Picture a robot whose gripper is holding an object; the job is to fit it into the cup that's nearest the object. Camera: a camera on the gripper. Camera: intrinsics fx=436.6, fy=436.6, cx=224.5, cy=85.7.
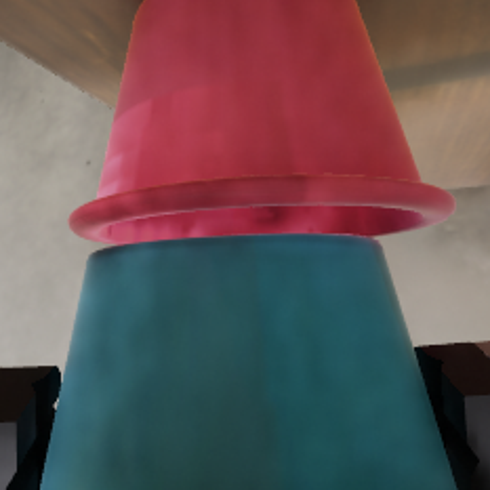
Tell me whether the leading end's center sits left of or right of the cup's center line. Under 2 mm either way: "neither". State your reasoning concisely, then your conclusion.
Leading end at (234, 248), cup at (258, 232)
Gap along the axis ≈ 2.4 mm
Pushed straight in, it lands at (233, 236)
Its miss has a component of 24.8 px left
Scale that way ≈ 5.02 px/mm
Offset = 24.8 / 5.02 = 4.9 mm
=> left
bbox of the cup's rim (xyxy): [98, 206, 423, 247]
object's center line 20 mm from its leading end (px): (239, 364)
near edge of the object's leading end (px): (228, 233)
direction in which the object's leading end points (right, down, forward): [-0.04, -0.91, 0.41]
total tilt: 0°
